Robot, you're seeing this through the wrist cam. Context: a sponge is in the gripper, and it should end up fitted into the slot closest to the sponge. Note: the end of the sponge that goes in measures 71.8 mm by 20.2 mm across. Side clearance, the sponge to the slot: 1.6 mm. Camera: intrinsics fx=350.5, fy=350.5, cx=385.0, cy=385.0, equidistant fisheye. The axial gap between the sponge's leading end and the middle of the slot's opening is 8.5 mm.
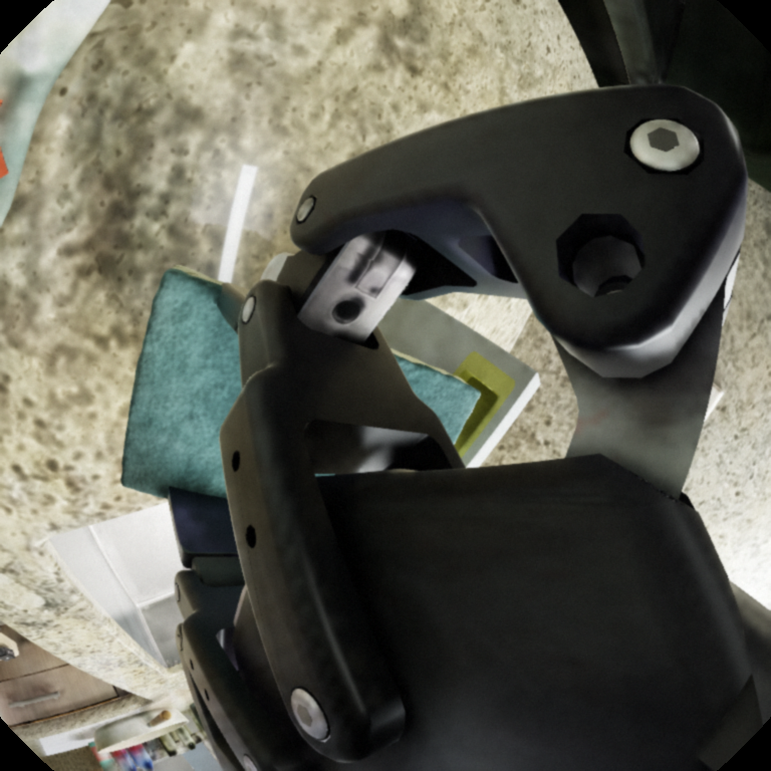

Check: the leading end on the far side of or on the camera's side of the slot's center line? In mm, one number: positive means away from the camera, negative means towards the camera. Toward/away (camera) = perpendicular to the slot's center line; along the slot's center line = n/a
-5.3
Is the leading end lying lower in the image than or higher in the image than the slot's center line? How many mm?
lower, 5.5 mm
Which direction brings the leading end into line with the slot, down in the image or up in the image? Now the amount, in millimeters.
up, 5.5 mm
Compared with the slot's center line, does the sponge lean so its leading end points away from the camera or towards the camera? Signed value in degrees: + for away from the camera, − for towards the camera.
-32
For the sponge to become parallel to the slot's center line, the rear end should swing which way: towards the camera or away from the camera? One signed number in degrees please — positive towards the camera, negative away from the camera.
32
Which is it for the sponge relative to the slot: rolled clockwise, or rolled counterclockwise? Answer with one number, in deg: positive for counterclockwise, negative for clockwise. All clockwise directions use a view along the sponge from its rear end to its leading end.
8
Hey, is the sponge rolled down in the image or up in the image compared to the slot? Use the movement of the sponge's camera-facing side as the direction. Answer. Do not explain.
up
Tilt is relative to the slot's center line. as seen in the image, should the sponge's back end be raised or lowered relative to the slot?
it should be lowered.
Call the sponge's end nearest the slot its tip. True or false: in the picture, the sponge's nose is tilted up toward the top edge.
False
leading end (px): [433, 460]
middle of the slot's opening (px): [429, 447]
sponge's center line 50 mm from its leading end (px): [322, 432]
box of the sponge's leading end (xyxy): [393, 381, 479, 530]
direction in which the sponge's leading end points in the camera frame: [0.84, 0.30, 0.46]
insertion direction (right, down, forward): [0.46, 0.20, 0.86]
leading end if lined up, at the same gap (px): [422, 446]
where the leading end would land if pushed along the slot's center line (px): [439, 460]
